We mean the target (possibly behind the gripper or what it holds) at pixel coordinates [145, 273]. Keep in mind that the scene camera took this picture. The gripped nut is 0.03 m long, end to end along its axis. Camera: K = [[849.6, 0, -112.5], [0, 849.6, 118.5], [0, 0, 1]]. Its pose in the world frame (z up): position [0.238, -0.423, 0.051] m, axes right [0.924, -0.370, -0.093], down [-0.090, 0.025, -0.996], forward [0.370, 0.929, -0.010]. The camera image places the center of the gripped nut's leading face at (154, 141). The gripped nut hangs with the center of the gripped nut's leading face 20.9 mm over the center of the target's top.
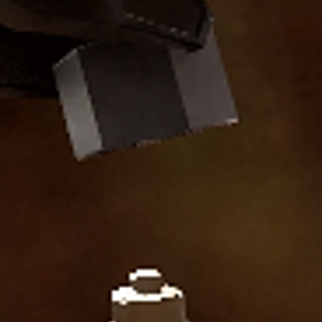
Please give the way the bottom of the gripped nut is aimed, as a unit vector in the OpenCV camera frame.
[0.23, 0.97, -0.12]
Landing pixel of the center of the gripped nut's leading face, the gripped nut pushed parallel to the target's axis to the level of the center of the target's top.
(166, 274)
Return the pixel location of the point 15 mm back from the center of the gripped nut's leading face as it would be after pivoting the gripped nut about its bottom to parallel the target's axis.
(146, 45)
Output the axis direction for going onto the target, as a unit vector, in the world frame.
[0.00, 0.00, -1.00]
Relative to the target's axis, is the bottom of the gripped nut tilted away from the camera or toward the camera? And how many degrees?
toward, 4.8°
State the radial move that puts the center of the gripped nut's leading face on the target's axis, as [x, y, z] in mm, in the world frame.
[-1.6, 3.1, 0.0]
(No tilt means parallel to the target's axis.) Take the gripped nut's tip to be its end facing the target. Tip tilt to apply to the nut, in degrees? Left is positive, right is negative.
+9.7°
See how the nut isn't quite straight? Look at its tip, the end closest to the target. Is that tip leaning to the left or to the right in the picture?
Right
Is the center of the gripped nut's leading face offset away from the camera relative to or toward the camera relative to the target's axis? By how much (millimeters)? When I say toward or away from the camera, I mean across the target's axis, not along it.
Can't tell exactly from this view: probably between 11.0 mm toward and 1.0 mm away. A closer look or another angle would help.
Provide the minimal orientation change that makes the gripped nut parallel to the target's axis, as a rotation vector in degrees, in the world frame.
[10, 5, 0]
